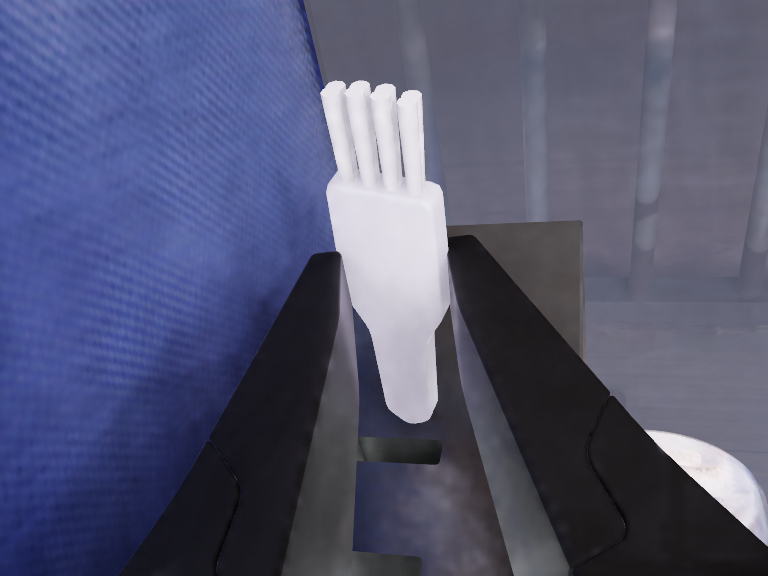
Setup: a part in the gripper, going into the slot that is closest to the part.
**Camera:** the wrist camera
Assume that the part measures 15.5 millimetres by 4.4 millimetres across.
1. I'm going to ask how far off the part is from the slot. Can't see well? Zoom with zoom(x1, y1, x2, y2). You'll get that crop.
zoom(200, 70, 640, 510)
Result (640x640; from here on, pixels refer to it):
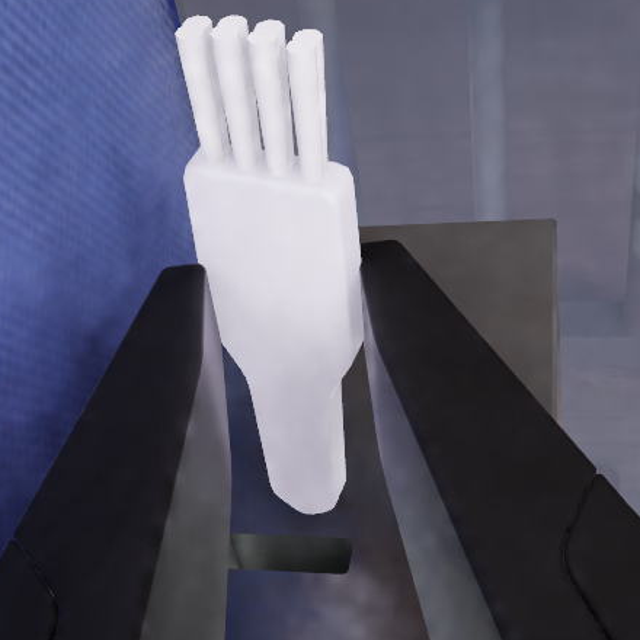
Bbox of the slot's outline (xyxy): [216, 533, 354, 574]

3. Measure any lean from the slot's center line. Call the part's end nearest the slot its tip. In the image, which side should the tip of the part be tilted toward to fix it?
Right

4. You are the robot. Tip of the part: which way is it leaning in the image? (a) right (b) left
b
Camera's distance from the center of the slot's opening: 13.4 cm
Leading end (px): (311, 500)

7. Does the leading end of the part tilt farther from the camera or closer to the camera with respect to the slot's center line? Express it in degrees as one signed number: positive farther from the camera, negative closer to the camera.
7

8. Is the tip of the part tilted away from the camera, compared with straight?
Yes
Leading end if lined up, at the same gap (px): (271, 505)

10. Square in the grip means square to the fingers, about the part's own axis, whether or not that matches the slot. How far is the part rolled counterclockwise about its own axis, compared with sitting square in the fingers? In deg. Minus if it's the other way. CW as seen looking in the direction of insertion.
-26
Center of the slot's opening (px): (285, 553)
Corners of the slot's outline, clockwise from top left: (226, 533), (354, 538), (347, 574), (216, 567)
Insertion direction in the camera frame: [0.19, 0.76, 0.62]
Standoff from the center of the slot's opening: 8.9 mm
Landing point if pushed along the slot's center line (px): (323, 548)

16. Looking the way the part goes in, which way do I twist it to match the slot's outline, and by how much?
Counterclockwise, 12°
